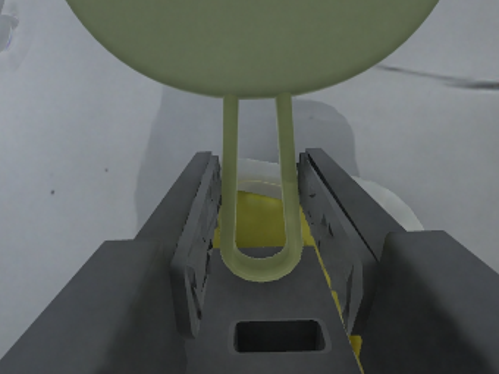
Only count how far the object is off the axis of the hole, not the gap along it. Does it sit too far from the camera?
Yes.
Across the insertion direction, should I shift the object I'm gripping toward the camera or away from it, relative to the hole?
I should shift it toward the camera.
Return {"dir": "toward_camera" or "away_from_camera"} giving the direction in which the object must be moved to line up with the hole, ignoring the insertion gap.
{"dir": "toward_camera"}
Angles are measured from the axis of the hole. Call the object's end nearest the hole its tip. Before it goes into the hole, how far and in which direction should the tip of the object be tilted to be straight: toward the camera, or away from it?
14° away from the camera
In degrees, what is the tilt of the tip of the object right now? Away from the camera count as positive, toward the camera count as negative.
-14°
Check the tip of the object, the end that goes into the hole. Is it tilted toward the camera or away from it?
Toward the camera
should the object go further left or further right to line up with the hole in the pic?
further right
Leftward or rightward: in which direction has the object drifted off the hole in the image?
Leftward
